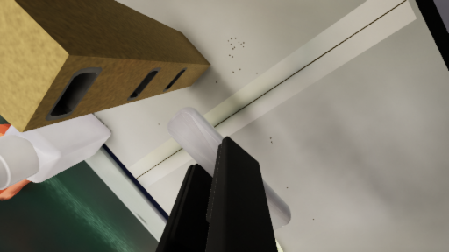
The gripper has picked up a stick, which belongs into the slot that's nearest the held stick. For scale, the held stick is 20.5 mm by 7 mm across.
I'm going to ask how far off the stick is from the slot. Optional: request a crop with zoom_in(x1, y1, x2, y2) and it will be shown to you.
zoom_in(70, 30, 230, 190)
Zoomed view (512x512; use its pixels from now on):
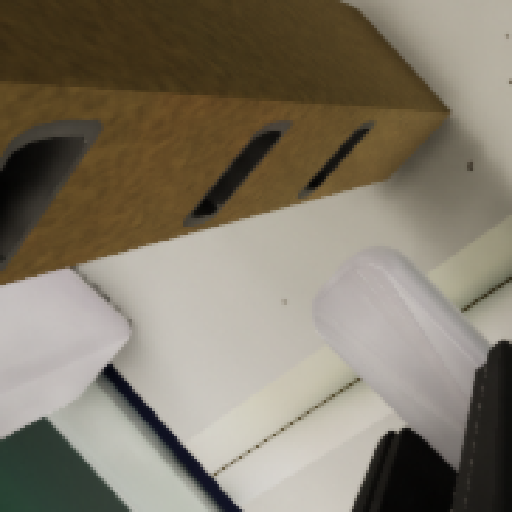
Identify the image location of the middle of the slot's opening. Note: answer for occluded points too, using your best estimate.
(235,175)
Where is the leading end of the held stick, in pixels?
(336,270)
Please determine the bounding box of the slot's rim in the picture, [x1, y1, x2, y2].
[192, 131, 280, 217]
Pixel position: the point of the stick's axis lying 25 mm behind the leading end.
(441,378)
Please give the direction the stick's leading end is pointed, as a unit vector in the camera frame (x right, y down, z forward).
[-0.68, -0.72, -0.12]
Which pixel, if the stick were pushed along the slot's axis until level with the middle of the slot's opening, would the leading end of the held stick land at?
(221,154)
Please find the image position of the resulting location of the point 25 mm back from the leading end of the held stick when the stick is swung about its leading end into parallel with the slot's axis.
(441,378)
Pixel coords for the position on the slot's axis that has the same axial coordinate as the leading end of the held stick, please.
(337,279)
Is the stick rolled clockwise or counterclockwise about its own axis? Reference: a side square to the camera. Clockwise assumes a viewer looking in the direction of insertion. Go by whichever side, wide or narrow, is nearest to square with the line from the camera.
Counterclockwise
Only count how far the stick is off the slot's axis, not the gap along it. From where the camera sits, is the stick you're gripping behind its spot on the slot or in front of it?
In front
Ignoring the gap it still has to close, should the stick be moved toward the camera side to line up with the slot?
No
